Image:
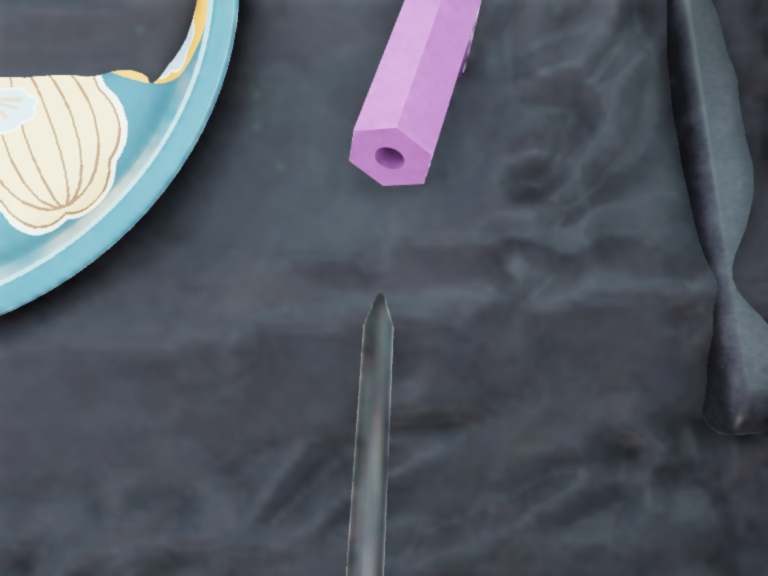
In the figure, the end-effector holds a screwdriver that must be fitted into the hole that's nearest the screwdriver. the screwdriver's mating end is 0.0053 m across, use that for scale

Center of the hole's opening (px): (389, 158)
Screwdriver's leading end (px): (380, 295)
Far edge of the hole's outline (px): (386, 167)
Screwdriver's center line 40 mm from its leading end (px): (368, 510)
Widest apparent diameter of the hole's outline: 31 px
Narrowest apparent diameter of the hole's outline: 20 px
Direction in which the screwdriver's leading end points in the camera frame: [0.04, -0.80, 0.61]
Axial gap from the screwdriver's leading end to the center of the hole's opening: 29 mm
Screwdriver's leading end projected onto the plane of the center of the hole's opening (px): (418, 176)
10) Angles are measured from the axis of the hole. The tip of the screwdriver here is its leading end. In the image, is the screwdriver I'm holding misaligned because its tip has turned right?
No
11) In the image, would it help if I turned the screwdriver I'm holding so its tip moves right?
Yes
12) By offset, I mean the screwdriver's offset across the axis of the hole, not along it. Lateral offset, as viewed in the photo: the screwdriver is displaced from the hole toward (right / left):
Right
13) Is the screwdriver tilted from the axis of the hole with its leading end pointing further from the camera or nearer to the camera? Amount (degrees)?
Further, 9°
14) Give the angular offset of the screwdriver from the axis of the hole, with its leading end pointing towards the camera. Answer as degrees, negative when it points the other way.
-9
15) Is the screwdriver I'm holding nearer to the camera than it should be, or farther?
It's farther than it should be.
